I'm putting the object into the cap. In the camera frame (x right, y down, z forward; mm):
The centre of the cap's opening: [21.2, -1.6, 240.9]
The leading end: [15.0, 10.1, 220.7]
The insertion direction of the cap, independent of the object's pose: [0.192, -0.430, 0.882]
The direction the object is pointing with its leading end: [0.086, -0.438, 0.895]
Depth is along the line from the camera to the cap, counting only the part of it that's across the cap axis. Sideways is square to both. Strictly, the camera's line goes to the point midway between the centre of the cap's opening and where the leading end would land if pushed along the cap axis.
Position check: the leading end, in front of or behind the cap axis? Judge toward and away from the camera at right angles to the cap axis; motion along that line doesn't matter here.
behind
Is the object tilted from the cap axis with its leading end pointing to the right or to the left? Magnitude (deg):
left, 6°
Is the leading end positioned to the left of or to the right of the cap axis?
left
